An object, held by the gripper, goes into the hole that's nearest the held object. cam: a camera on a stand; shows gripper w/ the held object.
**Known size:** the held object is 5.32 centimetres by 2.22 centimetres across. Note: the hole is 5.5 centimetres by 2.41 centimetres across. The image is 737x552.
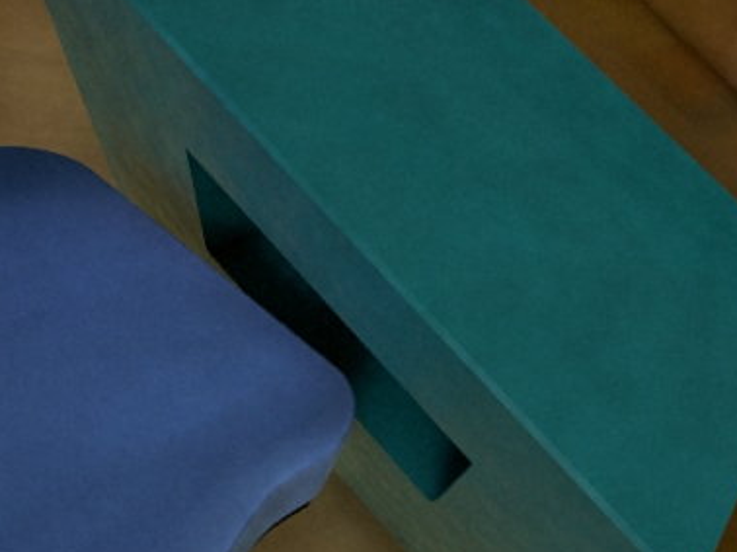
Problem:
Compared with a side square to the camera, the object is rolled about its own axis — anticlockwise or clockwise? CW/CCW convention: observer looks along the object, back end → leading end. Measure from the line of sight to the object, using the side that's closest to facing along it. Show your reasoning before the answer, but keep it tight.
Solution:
Across its leading end, its midline runs from (85, 205) to (347, 417)
Square to the camera, that would run from (87, 163) to (323, 434)
So it's rolled about 26° anticlockwise
Final answer: anticlockwise
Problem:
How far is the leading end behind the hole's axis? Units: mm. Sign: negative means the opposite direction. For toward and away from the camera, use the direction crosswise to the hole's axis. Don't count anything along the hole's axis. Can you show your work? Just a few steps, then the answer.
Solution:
Leading end at (217, 312), hole at (318, 340)
Gap along the axis ≈ 6.4 mm
Pushed straight in, it lands at (267, 288)
Its miss has a component of 12.5 px away from the viewer
Scale that way ≈ 2.07 px/mm
Offset = 12.5 / 2.07 = 6.0 mm
Final answer: 6.0
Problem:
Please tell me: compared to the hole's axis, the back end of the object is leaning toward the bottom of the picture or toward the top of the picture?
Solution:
down
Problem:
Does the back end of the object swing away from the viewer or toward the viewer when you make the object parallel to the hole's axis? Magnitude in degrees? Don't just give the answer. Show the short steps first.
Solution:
If it were straight, the object would be seen about 80° from end-on
It's seen about 71° from end-on
Its back end leans 80 - 71 = 9° toward the viewer, so its leading end points away from the viewer
Final answer: 9 degrees away
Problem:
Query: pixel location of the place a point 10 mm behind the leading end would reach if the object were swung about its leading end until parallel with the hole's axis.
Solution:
(122, 356)
